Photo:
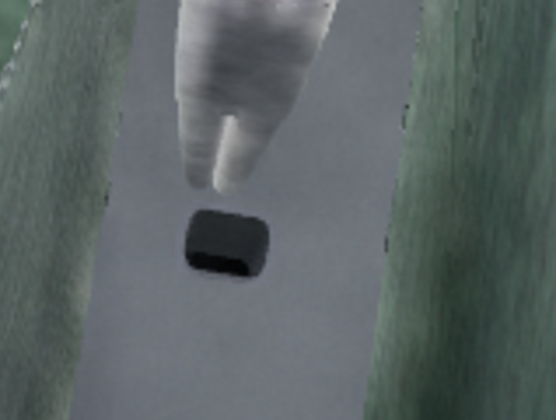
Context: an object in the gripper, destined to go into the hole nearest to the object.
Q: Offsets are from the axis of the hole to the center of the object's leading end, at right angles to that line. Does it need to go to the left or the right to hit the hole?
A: right

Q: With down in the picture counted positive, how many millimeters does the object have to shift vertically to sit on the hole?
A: -3.0 mm

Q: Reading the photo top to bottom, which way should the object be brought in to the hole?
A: Toward the top

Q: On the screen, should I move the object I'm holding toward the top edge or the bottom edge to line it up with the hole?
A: top

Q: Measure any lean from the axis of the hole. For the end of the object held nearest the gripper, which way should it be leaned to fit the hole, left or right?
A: right

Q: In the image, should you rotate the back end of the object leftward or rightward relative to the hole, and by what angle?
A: Rightward, 2°

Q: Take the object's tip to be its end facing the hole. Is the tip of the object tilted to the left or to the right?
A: The tip is tilted to the right.
